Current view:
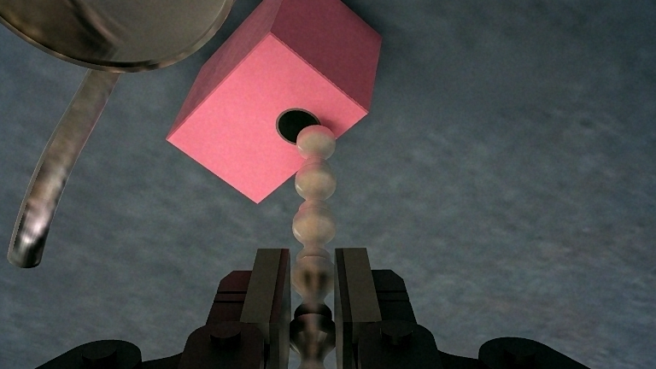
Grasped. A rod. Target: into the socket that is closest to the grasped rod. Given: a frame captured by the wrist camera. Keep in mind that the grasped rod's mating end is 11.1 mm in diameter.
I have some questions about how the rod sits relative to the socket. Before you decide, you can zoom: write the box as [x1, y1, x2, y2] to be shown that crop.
[260, 60, 410, 210]
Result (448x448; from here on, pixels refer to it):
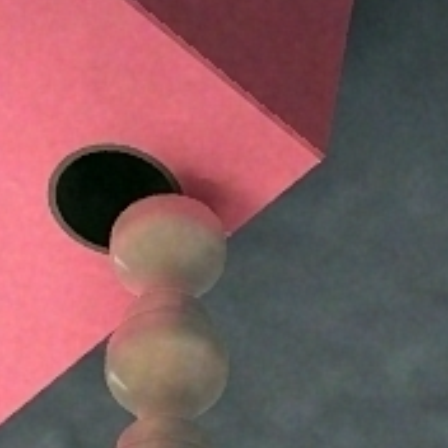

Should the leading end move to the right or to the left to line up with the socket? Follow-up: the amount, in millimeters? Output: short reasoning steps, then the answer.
Leading end at (168,233), socket at (115,201)
Gap along the axis ≈ 3.6 mm
Pushed straight in, it lands at (174,210)
Its miss has a component of 58.9 px to the right
Scale that way ≈ 10.42 px/mm
Offset = 58.9 / 10.42 = 5.7 mm
=> left, 5.7 mm

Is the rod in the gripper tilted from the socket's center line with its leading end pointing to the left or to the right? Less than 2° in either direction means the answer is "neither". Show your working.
Leading end at (168,233)
20 mm back along its center line: (165,379)
If it were straight, that would be at (132,373)
The difference has a component of 33.4 px to the right
At about 11.35 px/mm, that's 33.4 / 11.35 = 2.9 mm
Its rear end leans asin(2.9 / 20) = 8° that way, so its leading end points to the left
=> left
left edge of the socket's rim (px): (55,184)
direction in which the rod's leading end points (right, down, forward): [0.00, -0.69, 0.72]
